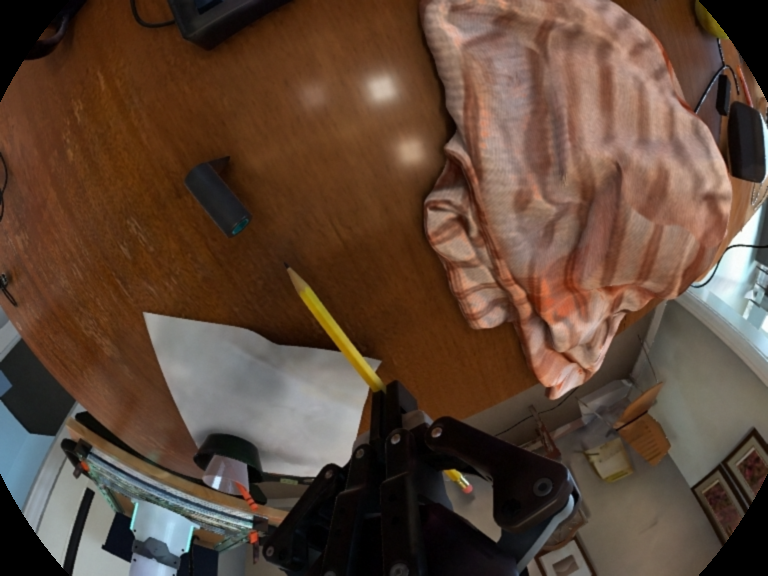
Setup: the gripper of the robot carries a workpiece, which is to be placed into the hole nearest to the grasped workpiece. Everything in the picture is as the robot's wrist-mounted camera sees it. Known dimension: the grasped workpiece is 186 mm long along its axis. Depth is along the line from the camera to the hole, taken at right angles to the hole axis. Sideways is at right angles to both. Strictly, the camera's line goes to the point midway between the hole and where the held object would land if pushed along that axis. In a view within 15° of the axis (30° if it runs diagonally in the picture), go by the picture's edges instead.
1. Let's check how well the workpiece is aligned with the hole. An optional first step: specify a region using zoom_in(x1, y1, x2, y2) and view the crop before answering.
zoom_in(190, 190, 330, 330)
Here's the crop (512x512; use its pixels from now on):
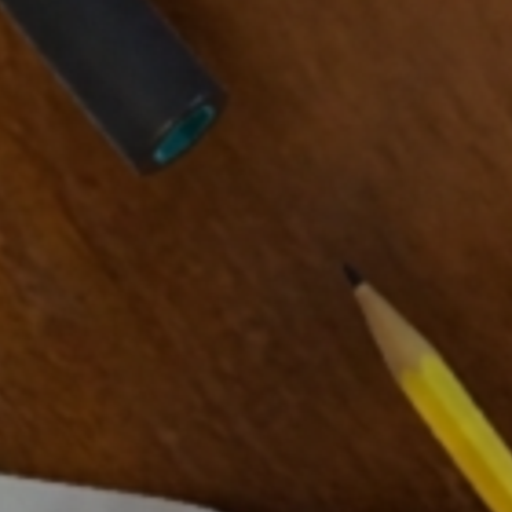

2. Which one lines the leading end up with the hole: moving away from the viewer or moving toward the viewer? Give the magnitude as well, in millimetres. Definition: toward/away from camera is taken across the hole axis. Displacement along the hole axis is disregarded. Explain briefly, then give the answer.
Leading end at [342, 261], hole at [184, 134]
Gap along the axis ≈ 29.3 mm
Pushed straight in, it lands at [211, 113]
Its miss has a component of 3.0 px away from the viewer
Scale that way ≈ 1.77 px/mm
Offset = 3.0 / 1.77 = 1.7 mm
=> 1.7 mm toward

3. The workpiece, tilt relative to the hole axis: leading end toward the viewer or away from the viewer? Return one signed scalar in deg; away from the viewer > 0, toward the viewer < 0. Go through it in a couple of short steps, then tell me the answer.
If it were straight, the workpiece would be seen about 85° from end-on
It's seen about 79° from end-on
Its back end leans 85 - 79 = 6° toward the viewer, so its leading end points away from the viewer
=> +6

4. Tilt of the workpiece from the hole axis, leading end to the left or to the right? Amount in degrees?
8 deg right

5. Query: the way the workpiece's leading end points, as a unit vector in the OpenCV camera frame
[-0.58, -0.81, -0.08]

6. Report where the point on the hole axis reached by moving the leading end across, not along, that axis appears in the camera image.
[317, 284]

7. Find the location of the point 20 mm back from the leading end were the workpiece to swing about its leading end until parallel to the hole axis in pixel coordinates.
[437, 364]
